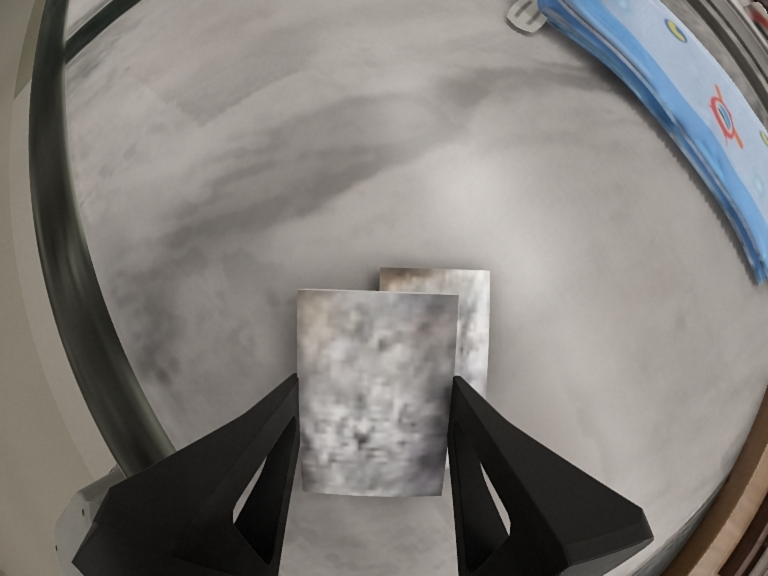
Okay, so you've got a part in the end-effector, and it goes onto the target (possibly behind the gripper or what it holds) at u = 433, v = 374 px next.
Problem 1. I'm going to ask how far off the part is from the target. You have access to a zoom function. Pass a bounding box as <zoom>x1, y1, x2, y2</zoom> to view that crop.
<zoom>180, 126, 630, 576</zoom>
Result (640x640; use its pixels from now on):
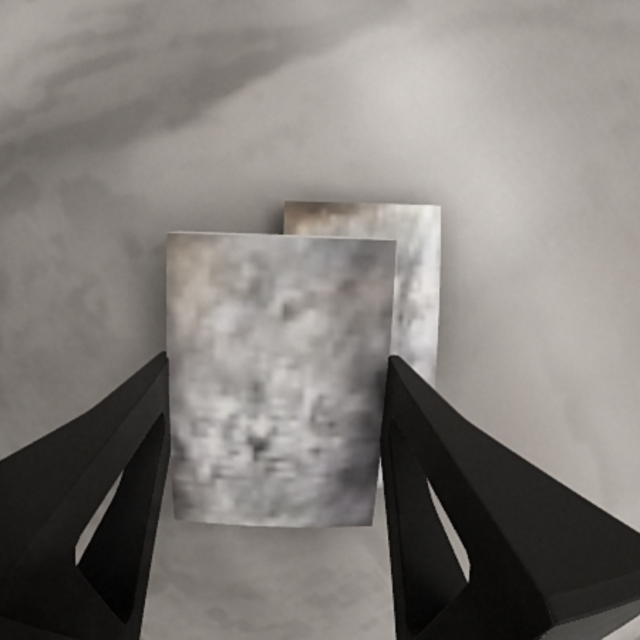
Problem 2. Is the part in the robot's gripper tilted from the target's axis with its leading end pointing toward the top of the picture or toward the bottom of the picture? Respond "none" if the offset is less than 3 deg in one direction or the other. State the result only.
Up
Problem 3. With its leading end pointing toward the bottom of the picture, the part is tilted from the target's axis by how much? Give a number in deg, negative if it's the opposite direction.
-5
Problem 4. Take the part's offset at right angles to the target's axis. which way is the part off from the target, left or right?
left
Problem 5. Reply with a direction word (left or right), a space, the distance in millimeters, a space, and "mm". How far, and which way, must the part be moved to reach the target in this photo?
right 21.9 mm
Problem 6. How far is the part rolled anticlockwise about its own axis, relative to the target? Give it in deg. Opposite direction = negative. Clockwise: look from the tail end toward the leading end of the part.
0
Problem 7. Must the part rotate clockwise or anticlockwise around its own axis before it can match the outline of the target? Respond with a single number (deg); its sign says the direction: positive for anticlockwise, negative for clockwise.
0
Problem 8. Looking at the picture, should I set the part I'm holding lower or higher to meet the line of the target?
higher
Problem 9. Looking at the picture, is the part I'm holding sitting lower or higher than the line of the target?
lower
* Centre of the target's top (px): (360, 353)
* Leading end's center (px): (277, 380)
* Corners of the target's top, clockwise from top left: (283, 199), (441, 204), (426, 486), (276, 489)
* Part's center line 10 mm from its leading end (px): (276, 394)
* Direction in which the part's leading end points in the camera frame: [-0.01, -0.03, 1.00]
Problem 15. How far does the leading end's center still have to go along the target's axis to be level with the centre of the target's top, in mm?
Hard to tell from nearly end-on: roughly 5 to 19 mm. A side view would help.
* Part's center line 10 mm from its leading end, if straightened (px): (276, 390)
